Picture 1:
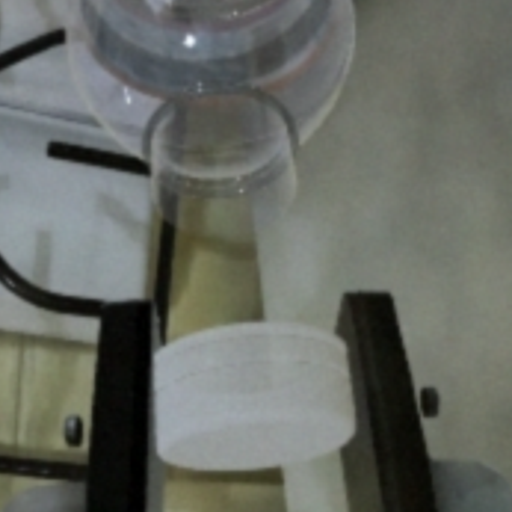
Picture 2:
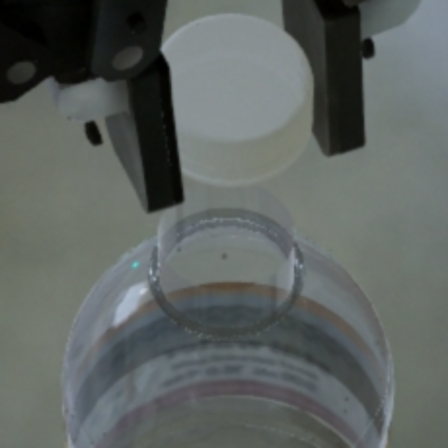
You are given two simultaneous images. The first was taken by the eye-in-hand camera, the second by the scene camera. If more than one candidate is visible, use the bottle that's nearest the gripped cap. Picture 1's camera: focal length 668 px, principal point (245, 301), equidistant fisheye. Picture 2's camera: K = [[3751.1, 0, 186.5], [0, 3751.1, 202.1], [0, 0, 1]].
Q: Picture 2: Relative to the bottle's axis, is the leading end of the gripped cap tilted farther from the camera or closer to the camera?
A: farther

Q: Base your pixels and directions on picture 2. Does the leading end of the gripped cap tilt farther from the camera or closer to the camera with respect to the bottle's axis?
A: farther

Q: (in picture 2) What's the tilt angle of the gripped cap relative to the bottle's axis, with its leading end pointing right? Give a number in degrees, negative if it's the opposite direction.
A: -2

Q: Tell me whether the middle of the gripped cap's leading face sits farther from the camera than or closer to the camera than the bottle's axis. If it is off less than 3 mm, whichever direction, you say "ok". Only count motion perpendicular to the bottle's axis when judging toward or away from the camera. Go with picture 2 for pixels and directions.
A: ok

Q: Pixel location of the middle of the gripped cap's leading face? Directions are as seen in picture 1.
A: (247, 364)

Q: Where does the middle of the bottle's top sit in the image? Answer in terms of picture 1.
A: (221, 148)

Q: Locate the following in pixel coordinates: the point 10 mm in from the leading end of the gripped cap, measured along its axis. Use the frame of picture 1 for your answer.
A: (254, 432)

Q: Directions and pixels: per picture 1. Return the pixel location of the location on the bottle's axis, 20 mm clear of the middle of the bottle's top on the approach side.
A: (229, 235)

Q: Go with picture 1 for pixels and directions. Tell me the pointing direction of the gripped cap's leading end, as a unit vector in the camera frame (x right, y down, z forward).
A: [-0.10, -0.89, 0.45]

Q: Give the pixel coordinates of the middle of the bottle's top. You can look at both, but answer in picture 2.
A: (226, 267)

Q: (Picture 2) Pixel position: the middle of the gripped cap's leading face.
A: (229, 117)

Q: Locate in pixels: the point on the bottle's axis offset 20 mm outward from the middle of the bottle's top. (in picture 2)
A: (225, 201)

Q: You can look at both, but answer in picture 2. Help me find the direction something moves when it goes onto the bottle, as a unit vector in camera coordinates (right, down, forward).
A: [0.01, 0.60, 0.80]

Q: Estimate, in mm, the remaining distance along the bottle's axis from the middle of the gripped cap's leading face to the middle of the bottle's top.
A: 43 mm

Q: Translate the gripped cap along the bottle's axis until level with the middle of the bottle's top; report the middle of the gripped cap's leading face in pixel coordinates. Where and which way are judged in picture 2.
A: (230, 266)

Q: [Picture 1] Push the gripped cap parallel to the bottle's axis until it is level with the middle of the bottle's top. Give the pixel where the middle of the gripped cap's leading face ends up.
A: (225, 147)

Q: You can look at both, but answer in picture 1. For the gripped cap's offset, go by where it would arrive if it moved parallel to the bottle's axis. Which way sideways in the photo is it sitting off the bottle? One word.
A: right
